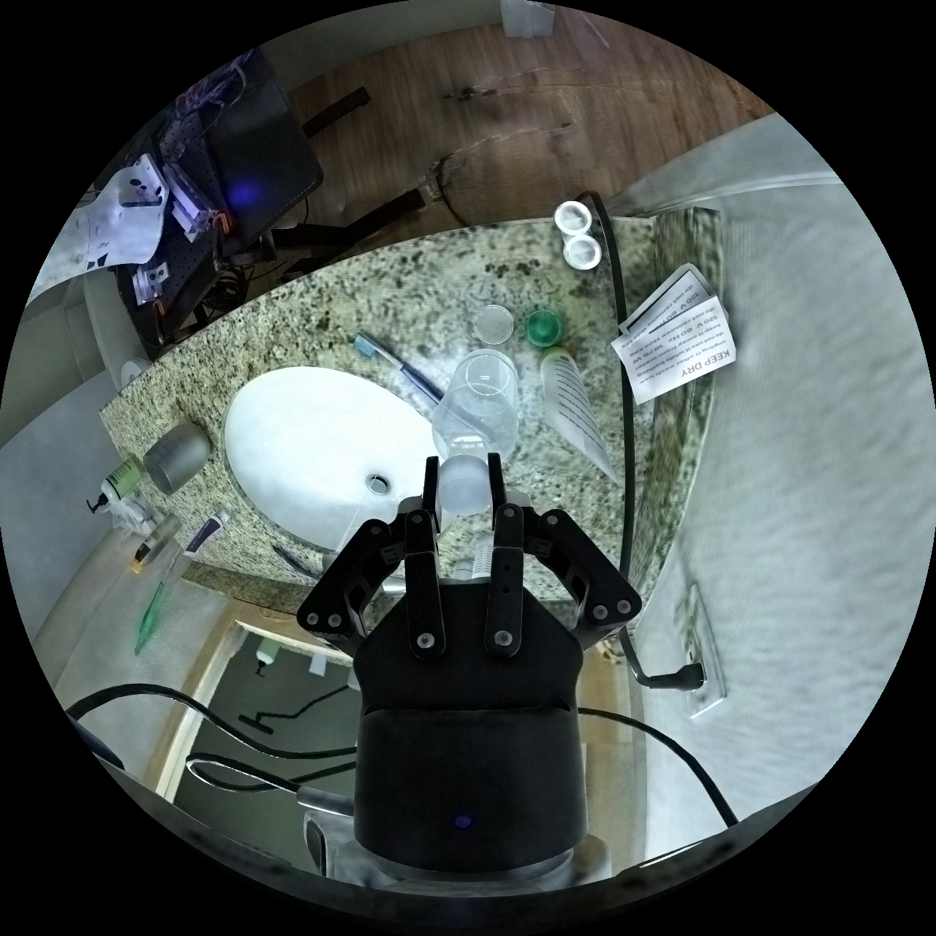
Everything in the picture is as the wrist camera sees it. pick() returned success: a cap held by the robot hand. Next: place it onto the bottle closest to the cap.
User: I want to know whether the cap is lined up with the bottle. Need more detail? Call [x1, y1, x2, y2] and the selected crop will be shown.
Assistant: [400, 430, 500, 530]
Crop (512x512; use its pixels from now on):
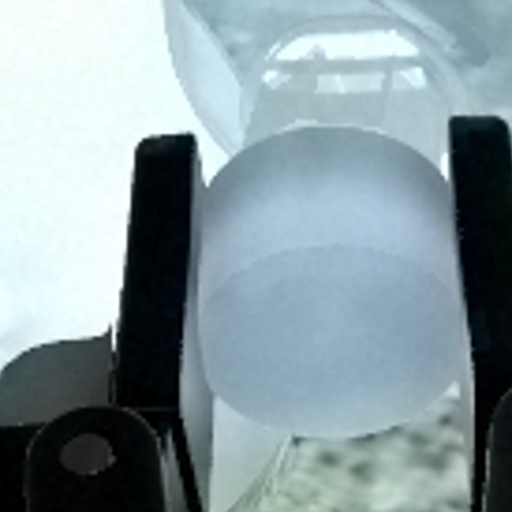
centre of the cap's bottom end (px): x=328, y=229
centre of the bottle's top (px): x=334, y=207
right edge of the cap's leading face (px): x=457, y=246
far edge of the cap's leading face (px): x=303, y=324
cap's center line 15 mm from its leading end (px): x=330, y=326
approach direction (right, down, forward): [0.14, -0.58, 0.80]
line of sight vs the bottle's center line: 37 deg
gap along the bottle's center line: 4.3 mm
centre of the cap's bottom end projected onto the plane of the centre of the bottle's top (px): x=333, y=206
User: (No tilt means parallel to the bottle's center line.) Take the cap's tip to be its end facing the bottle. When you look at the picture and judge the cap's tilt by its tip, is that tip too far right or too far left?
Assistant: The tip is too far left.
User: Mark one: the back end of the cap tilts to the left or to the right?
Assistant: right
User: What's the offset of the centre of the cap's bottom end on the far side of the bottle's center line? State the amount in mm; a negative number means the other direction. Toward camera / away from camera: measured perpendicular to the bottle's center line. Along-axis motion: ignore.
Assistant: 0.0
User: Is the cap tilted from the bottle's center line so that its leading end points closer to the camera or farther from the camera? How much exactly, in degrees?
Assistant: closer, 2 deg
